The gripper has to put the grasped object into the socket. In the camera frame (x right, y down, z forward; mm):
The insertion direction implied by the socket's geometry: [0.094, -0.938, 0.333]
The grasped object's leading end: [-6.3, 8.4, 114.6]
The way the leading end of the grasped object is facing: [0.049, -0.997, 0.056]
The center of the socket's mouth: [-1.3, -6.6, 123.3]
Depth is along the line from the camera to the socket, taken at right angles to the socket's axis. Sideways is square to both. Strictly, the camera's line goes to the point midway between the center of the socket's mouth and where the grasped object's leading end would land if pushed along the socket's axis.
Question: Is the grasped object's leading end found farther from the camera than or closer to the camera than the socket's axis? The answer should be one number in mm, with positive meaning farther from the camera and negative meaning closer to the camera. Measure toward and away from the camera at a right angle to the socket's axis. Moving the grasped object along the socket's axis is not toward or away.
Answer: -3
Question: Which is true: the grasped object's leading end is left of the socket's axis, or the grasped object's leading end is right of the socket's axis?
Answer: Left
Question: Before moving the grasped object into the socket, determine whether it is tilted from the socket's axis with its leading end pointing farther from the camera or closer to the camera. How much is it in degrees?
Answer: 16 degrees closer
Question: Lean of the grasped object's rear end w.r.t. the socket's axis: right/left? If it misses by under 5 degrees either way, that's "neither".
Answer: neither
